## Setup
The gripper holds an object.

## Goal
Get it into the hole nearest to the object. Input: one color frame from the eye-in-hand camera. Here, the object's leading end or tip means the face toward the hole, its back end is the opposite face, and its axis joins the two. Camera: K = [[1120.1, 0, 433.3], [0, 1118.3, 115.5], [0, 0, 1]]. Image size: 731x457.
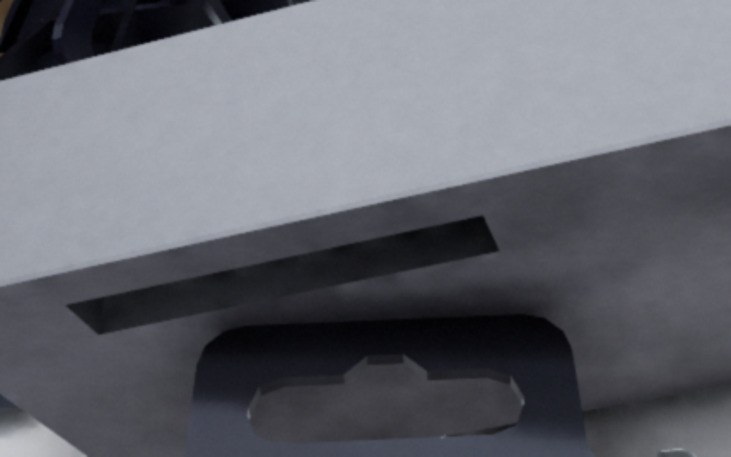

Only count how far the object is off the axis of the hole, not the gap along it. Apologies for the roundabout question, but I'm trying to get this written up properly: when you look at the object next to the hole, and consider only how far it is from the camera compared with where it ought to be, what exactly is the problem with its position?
It's too far from the camera

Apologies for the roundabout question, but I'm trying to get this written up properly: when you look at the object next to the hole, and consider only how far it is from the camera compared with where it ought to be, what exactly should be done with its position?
Move it closer to the camera

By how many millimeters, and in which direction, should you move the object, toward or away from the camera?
9.7 mm toward the camera

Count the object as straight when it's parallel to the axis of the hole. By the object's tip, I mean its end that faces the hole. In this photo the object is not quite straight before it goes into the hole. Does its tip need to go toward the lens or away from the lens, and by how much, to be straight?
Toward the lens, 7°

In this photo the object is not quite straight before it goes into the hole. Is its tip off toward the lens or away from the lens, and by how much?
Away from the lens, 7°

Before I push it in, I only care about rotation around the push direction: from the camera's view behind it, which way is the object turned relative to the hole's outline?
Clockwise

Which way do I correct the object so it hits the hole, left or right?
left
